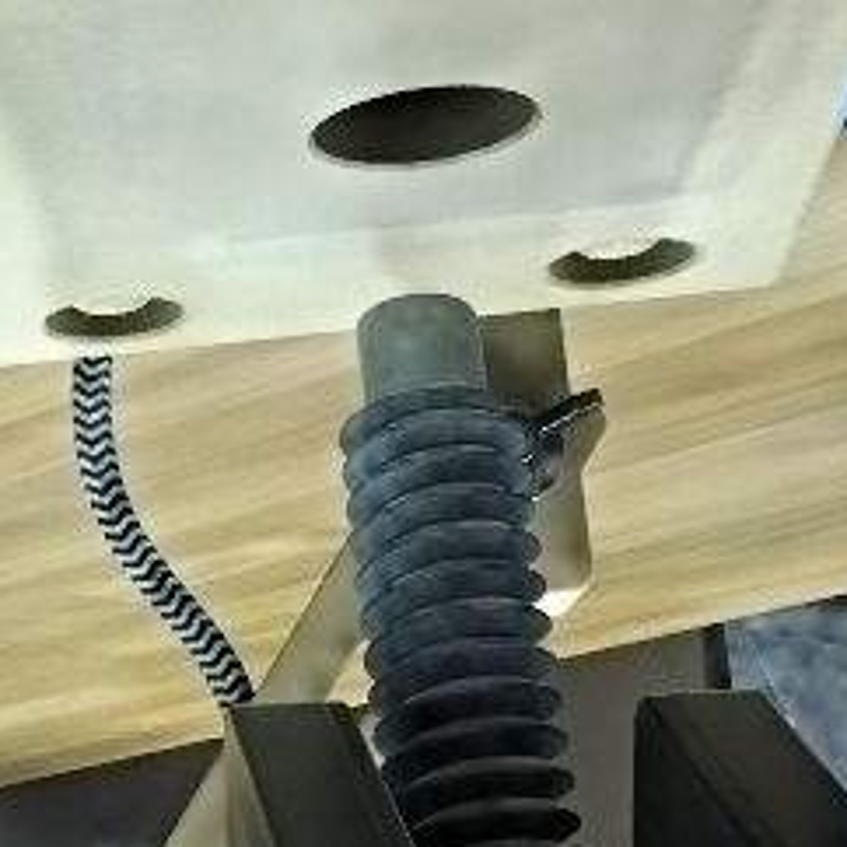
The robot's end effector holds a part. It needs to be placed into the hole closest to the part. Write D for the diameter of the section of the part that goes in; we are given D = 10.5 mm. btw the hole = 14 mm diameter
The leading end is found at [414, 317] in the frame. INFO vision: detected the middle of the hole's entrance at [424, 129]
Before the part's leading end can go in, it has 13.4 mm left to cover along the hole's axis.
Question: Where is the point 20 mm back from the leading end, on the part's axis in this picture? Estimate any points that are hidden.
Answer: [454, 617]
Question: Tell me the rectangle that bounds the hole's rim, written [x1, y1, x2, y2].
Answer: [313, 87, 536, 168]
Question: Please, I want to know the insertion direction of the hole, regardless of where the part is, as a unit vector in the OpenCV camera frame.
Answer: [-0.06, -0.96, 0.28]
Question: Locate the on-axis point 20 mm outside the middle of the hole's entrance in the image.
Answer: [459, 430]
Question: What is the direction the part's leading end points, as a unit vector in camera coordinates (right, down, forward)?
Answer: [-0.03, -0.90, 0.43]
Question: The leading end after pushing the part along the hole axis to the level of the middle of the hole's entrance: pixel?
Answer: [391, 114]
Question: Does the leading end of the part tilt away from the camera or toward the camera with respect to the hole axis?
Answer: Away
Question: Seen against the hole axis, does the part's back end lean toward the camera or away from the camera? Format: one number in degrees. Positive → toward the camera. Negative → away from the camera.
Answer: 9.8
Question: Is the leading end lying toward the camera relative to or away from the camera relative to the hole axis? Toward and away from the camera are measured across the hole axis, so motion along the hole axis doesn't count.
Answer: Toward
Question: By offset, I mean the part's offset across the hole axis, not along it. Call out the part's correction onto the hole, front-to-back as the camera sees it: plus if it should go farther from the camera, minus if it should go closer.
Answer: +3 mm
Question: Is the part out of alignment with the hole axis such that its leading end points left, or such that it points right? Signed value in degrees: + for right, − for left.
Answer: -0.8
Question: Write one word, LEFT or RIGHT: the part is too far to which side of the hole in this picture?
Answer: LEFT
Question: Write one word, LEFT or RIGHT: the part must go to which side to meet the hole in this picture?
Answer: RIGHT
